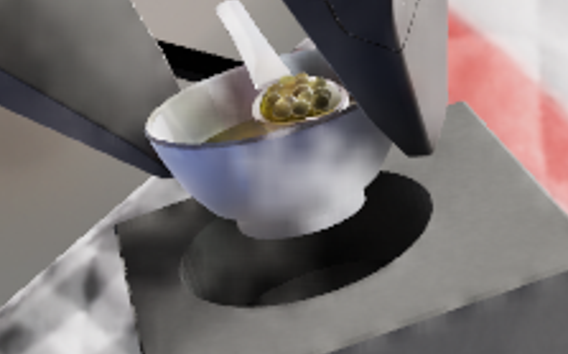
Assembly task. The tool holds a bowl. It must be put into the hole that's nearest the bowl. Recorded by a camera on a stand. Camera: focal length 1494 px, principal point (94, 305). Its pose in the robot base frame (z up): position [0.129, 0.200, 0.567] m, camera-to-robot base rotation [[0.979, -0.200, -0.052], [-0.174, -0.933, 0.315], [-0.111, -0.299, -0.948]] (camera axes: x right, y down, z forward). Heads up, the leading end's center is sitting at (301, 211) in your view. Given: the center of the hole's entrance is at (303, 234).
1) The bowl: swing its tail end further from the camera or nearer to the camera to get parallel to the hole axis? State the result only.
nearer
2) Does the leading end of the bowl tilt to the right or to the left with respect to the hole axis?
left
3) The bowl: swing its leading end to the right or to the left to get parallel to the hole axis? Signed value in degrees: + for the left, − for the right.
-3
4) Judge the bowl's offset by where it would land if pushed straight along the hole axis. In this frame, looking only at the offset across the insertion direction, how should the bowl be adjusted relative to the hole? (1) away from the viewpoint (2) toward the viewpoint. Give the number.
2
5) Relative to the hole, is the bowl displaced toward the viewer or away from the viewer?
Away from the viewer
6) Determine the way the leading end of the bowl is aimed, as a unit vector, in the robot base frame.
[0.08, -0.75, -0.65]
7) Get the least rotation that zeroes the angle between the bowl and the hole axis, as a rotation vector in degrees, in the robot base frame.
[5, -2, 3]
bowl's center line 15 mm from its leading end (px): (279, 124)
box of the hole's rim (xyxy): [179, 169, 432, 307]
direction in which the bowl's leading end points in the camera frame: [0.28, 0.88, 0.38]
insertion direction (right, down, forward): [0.33, 0.83, 0.45]
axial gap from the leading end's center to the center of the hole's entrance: 3.0 mm
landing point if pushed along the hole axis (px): (306, 227)
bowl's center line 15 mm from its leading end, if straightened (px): (274, 128)
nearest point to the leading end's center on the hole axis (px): (298, 218)
